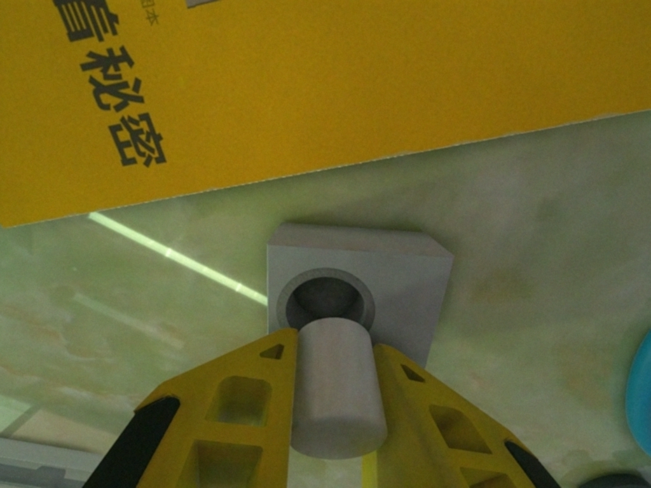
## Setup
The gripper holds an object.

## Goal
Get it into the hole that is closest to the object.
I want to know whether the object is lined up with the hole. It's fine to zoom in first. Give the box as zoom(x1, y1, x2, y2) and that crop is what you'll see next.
zoom(170, 220, 400, 450)
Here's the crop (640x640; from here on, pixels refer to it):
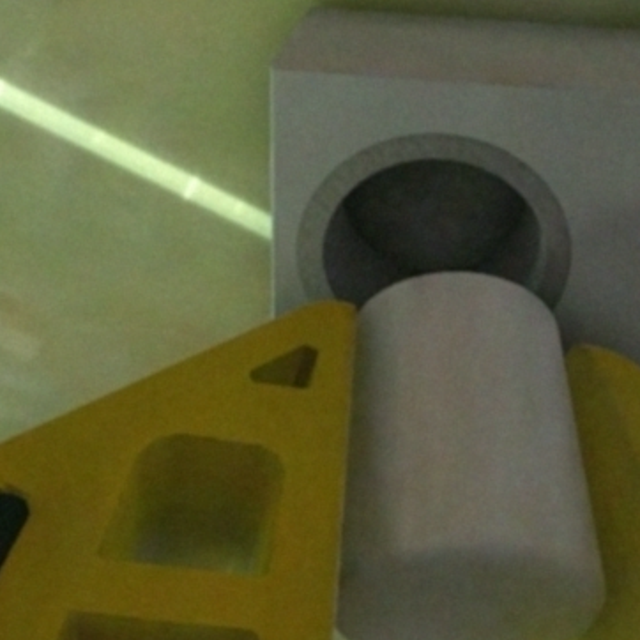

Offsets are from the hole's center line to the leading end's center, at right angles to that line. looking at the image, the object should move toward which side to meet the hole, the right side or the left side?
the left side

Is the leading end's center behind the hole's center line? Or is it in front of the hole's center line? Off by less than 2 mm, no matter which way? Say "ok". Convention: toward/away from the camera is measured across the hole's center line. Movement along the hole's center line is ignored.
Behind

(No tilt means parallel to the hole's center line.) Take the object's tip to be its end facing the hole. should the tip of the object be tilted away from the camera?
yes

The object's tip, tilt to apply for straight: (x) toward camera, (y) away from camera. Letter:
y
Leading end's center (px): x=453, y=344
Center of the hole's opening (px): x=433, y=258
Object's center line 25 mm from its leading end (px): x=462, y=602
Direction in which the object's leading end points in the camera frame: [-0.01, -0.53, 0.85]
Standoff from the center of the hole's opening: 3.1 mm
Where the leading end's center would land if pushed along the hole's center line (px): x=452, y=326
